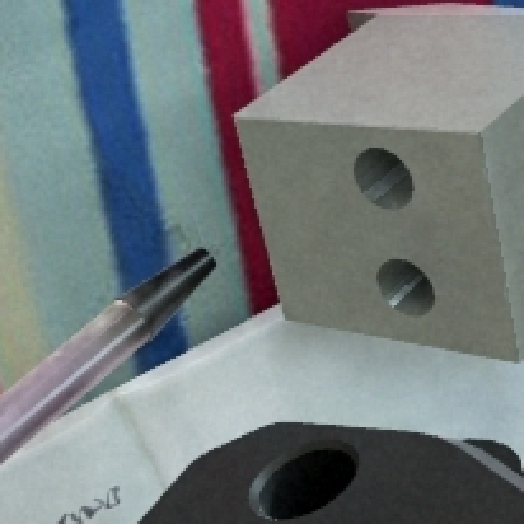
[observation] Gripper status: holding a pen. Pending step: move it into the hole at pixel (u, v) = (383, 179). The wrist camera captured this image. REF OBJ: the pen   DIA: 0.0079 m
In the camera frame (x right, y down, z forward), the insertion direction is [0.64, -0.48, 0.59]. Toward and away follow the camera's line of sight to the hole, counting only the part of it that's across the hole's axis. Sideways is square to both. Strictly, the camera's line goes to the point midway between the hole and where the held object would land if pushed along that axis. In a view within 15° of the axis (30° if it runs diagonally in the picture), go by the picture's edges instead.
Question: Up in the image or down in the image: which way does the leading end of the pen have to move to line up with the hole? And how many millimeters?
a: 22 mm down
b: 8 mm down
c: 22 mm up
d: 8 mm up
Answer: b
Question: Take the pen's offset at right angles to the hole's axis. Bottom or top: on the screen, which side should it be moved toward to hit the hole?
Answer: bottom
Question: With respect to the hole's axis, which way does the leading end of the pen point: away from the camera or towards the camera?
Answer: towards
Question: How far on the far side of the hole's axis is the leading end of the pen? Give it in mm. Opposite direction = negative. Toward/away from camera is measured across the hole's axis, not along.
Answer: +2
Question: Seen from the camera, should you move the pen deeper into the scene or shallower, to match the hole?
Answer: Shallower
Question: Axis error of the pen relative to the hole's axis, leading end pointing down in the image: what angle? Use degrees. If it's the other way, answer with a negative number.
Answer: -2
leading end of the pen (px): [211, 254]
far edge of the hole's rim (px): [363, 194]
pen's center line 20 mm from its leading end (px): [117, 332]
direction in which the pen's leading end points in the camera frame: [0.70, -0.57, 0.42]
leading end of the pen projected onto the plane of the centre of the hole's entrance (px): [346, 149]
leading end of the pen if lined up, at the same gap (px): [250, 288]
